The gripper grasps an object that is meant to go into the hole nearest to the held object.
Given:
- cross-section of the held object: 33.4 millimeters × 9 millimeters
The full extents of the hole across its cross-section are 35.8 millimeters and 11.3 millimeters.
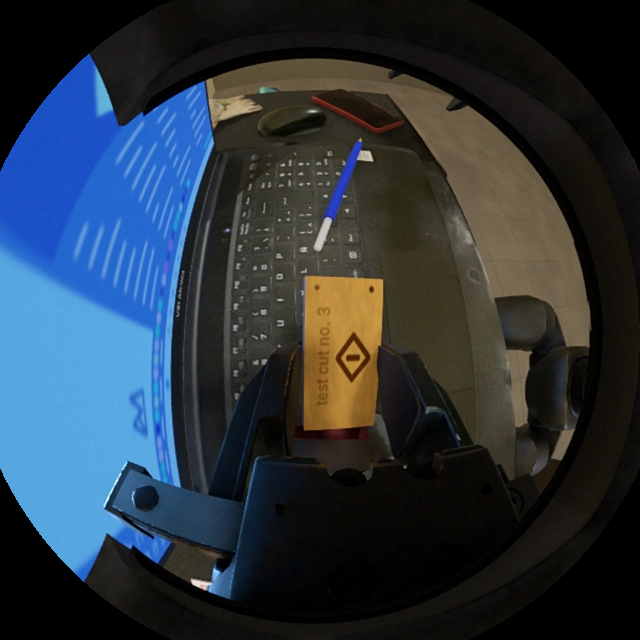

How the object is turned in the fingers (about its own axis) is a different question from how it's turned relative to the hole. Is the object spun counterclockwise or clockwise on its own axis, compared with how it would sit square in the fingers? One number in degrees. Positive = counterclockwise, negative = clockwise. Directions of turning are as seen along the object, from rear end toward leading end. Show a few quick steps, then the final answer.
Across its leading end, its midline runs from x=303, y=426 to x=370, y=420
Square in the fingers, that would run from x=303, y=423 to x=372, y=423
So it's rolled about 9° counterclockwise
Answer: +9
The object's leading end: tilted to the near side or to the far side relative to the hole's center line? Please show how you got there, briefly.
If it were straight, the object would be seen about 58° from end-on
It's seen about 60° from end-on
Its rear end leans 60 - 58 = 2° to the far side, so its leading end points to the near side
Answer: near side
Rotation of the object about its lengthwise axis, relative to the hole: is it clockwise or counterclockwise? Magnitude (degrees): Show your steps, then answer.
Across its leading end, its midline runs from x=303, y=426 to x=370, y=420
Matched to the hole, that would run from x=302, y=423 to x=371, y=423
So it's rolled about 7° counterclockwise
Answer: counterclockwise, 7 deg
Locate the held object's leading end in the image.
x=337, y=424
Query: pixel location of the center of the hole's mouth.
x=326, y=432
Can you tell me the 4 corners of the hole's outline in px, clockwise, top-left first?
x=291, y=425, x=360, y=426, x=364, y=438, x=289, y=437
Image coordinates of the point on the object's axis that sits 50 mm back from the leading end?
x=342, y=320
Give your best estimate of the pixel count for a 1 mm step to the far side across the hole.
1.1
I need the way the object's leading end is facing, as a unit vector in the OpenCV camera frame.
[-0.02, 1.00, 0.10]
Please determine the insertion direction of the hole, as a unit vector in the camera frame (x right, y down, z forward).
[-0.04, 0.99, 0.13]
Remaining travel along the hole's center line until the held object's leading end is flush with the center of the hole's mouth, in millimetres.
5.9 mm
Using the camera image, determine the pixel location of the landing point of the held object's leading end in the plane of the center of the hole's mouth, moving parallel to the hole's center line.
x=337, y=434
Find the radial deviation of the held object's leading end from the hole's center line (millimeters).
5.1 mm
